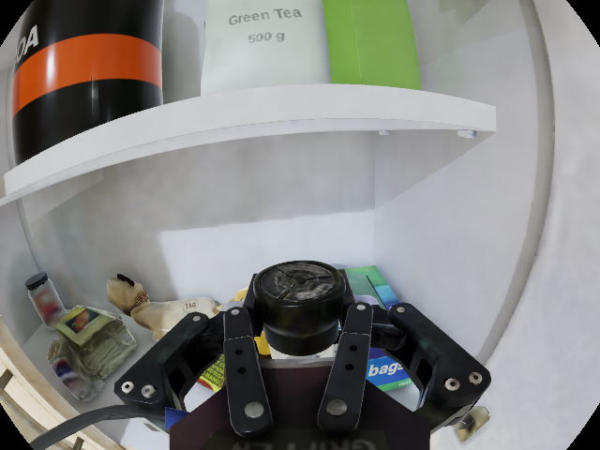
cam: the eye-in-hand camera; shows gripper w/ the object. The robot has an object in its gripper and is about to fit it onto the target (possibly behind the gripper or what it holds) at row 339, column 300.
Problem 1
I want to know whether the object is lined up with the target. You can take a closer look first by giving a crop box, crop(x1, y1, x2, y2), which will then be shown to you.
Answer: crop(250, 260, 390, 400)
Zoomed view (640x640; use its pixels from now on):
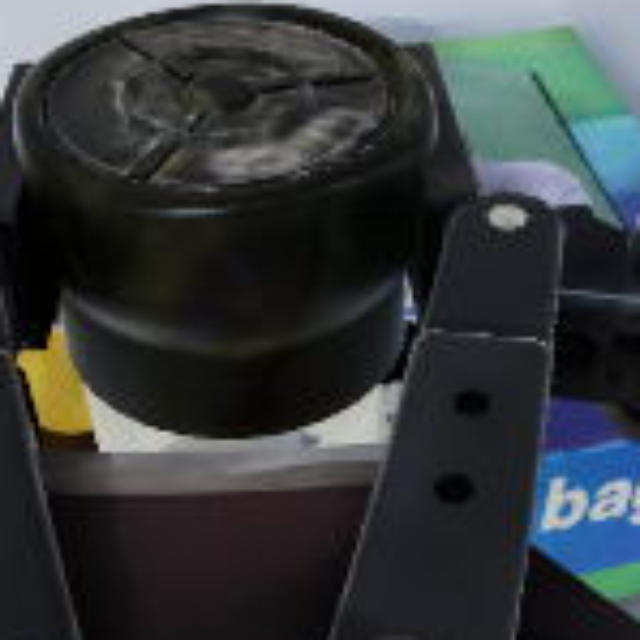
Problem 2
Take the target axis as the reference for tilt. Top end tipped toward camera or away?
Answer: away
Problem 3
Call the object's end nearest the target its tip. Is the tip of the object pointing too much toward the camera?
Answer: Yes
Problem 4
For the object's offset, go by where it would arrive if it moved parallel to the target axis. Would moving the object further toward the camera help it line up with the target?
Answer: Yes
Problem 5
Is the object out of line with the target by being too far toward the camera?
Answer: No
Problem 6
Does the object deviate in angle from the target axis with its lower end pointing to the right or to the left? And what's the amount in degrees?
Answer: left, 1°
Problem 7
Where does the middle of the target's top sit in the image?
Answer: [229, 364]
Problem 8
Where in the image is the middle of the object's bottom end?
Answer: [234, 324]
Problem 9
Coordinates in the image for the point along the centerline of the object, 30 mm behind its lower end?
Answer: [221, 148]
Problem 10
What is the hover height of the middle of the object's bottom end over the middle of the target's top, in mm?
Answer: 4 mm
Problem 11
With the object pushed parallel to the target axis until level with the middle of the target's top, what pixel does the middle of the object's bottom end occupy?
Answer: [237, 345]
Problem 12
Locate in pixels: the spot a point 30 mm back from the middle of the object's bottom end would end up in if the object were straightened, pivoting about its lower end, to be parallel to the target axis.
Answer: [218, 157]
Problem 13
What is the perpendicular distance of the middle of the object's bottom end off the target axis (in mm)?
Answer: 4 mm
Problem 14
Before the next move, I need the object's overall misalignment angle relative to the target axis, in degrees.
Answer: 4°
